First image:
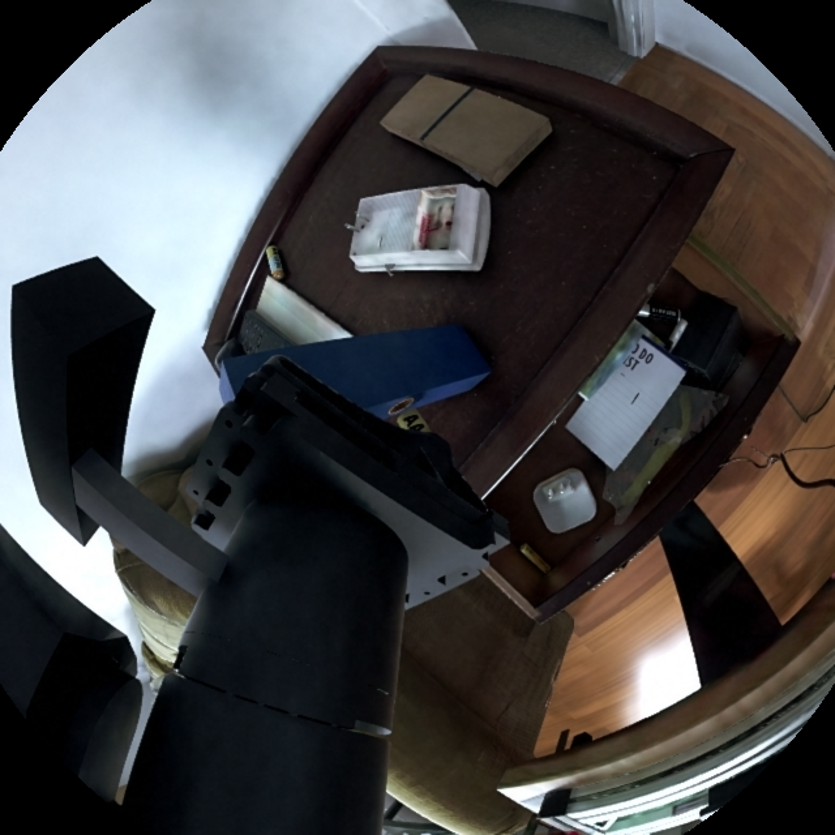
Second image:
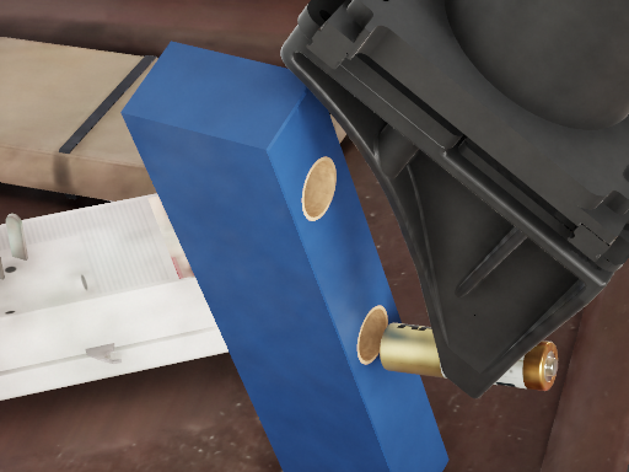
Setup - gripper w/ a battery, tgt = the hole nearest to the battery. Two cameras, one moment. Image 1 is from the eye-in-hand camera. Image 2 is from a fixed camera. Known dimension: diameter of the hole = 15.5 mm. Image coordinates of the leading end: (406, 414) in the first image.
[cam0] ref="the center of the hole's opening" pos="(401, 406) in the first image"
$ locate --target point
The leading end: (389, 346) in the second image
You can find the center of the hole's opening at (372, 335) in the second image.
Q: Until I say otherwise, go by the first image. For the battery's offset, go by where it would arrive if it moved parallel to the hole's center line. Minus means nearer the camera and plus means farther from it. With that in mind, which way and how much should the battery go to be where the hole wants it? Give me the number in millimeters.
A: -1.9 mm

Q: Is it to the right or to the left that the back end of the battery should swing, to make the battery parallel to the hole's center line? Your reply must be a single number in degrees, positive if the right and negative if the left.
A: -2.8

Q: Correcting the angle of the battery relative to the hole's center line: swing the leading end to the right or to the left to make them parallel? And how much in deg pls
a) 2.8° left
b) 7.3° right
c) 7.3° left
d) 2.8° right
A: d

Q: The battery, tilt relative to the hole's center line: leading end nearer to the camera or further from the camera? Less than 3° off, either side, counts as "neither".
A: Further

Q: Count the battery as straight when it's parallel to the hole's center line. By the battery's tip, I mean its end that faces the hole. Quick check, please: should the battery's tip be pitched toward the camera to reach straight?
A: Yes
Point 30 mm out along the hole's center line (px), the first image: (426, 449)
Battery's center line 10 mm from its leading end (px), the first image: (415, 427)
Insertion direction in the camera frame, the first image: [-0.50, -0.84, 0.20]
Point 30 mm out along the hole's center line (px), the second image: (465, 362)
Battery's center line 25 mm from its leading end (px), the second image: (470, 356)
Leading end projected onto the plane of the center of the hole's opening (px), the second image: (371, 341)
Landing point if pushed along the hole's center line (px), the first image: (401, 406)
